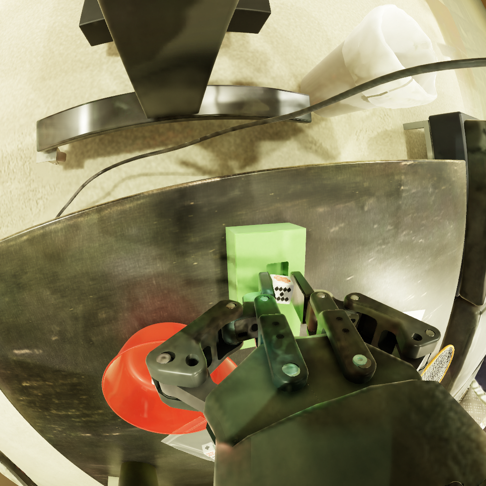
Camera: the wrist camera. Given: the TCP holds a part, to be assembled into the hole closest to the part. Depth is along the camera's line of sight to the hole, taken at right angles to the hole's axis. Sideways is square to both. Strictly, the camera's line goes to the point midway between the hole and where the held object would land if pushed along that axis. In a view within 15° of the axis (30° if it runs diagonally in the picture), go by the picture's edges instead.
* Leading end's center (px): [277, 284]
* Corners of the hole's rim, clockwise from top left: [266, 264], [288, 261], [287, 283], [266, 286]
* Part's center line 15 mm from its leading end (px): [281, 293]
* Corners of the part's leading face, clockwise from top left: [269, 273], [290, 275], [285, 294], [265, 292]
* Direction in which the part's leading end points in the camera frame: [-0.03, -0.27, 0.96]
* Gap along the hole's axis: 5.4 mm
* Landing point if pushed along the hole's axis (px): [275, 281]
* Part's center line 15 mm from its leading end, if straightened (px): [286, 292]
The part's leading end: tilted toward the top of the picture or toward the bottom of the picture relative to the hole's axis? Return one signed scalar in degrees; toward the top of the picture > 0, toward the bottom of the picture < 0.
12
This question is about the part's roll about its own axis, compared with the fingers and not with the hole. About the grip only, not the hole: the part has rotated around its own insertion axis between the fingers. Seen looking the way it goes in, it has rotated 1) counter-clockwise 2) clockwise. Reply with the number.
2
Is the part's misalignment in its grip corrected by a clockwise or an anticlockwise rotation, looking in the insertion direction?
Anticlockwise
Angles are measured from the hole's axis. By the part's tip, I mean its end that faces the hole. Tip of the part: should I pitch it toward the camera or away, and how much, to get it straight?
Toward, 8°
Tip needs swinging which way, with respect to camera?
Toward the camera.
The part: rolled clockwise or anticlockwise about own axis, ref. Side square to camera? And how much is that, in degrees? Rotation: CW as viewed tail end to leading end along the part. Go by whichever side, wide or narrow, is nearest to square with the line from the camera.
Clockwise, 29°
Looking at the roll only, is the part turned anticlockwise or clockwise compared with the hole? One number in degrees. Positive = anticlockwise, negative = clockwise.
-10
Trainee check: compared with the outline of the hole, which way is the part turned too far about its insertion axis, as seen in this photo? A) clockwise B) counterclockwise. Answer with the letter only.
A
